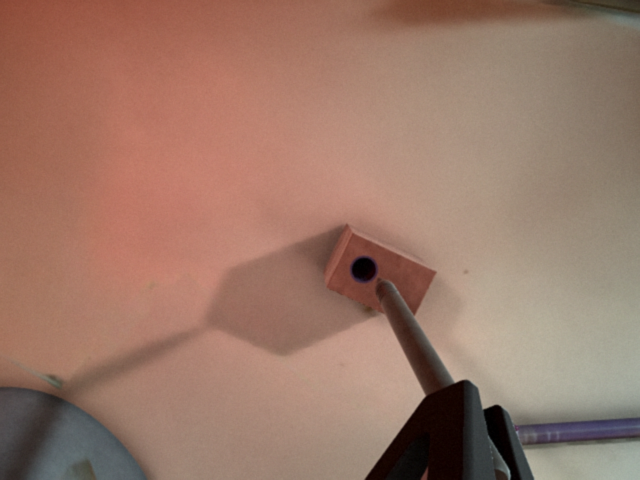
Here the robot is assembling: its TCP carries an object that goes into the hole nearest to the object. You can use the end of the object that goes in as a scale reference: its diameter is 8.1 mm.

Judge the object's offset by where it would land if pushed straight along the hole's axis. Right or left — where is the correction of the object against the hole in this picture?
Left

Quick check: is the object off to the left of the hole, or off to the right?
It's off to the right.

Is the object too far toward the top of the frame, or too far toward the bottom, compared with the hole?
Too far toward the bottom

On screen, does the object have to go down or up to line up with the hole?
Up

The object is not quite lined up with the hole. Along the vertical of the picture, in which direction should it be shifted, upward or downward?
Upward

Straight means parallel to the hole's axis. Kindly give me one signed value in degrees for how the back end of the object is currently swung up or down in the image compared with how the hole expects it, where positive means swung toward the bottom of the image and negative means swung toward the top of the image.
+4°
